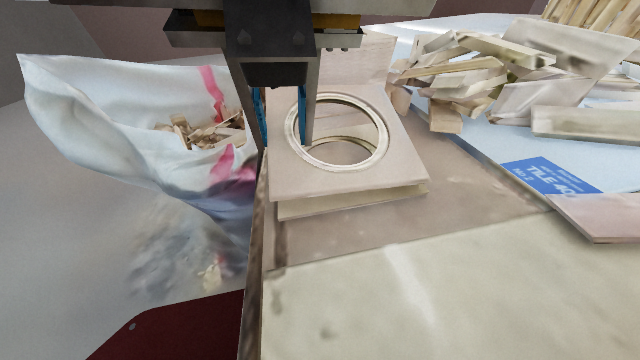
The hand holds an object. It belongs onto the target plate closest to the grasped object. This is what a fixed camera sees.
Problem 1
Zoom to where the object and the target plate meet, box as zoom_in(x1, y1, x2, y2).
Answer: zoom_in(190, 20, 490, 320)
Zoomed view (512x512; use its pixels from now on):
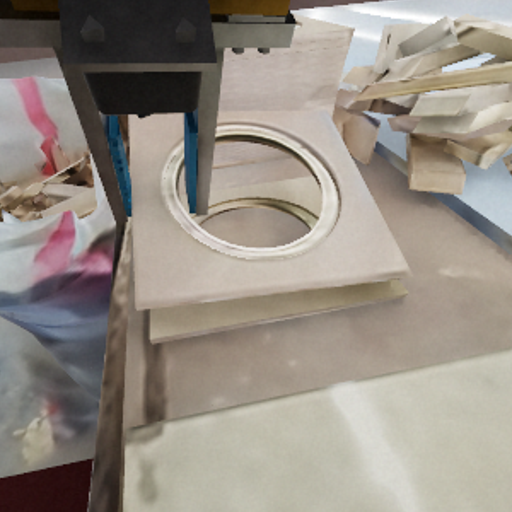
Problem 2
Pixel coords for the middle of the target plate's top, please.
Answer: (252, 236)
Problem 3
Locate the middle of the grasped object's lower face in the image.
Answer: (251, 190)
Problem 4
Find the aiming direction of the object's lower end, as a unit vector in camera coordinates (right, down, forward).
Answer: [-0.09, 0.50, 0.86]
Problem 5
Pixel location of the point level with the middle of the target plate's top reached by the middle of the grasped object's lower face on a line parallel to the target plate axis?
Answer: (251, 237)
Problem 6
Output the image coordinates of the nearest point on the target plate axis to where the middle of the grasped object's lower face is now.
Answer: (251, 189)
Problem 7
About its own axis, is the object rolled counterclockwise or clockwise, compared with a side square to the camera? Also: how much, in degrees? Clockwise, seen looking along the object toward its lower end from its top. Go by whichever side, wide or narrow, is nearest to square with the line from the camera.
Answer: Counterclockwise, 21.8 degrees
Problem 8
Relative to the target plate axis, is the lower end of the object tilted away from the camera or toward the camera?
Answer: Away
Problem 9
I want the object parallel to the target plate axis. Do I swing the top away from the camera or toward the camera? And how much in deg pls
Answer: Away, 15.9 degrees
